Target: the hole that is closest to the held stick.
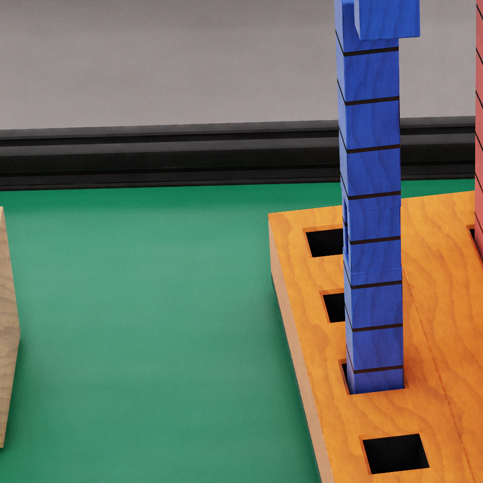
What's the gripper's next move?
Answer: Swing the held stick's rear end 10 degrees nearer to the camera, pivoting on its bottom. Roll it 4 degrees anticlockwise, as seen from its rear end. Move the held stick 3 mm nearer to the camera. Then push it straight in.
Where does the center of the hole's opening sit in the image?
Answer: (395,451)
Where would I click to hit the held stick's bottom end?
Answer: (387,31)
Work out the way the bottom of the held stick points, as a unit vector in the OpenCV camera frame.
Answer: [0.07, 0.91, 0.41]
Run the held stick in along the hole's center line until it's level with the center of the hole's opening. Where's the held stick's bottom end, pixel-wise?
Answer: (394,444)
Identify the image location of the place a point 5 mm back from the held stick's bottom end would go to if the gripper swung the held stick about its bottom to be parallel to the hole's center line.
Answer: (386,11)
